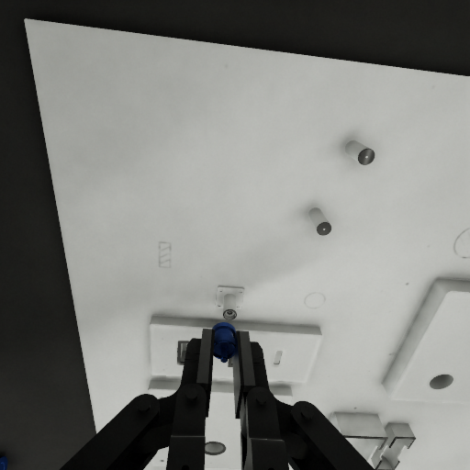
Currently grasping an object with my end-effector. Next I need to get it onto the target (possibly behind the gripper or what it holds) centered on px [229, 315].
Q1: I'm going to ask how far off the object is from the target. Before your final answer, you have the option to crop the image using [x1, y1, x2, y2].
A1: [170, 290, 270, 390]
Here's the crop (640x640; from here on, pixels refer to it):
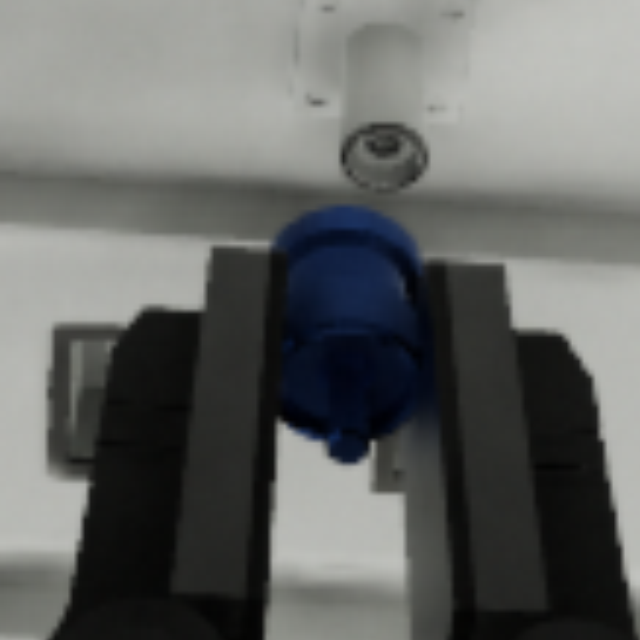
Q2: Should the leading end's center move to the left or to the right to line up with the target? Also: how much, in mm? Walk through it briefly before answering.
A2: Leading end at [343, 267], target at [384, 160]
Gap along the axis ≈ 10.4 mm
Pushed straight on, it lands at [344, 185]
Its miss has a component of 39.7 px to the left
Scale that way ≈ 10.51 px/mm
Offset = 39.7 / 10.51 = 3.8 mm
Final answer: Right, 3.8 mm
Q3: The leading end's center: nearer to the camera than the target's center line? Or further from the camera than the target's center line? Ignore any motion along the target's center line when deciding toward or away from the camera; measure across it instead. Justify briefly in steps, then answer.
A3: Leading end at [343, 267], target at [384, 160]
Gap along the axis ≈ 10.4 mm
Pushed straight on, it lands at [344, 185]
Its miss has a component of 25.3 px further from the camera
Scale that way ≈ 7.92 px/mm
Offset = 25.3 / 7.92 = 3.2 mm
Final answer: Further
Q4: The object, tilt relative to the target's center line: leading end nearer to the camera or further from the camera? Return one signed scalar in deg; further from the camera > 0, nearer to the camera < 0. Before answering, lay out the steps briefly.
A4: If it were straight, the object would be seen about 46° from end-on
It's seen about 39° from end-on
Its tail end leans 46 - 39 = 7° nearer to the camera, so its leading end points further from the camera
Final answer: 7
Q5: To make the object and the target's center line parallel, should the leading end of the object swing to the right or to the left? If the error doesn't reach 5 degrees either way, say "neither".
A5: neither
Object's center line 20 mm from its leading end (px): [344, 428]
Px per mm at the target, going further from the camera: 8.0
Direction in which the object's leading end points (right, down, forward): [-0.04, -0.36, 0.93]
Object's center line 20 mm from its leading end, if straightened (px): [340, 450]
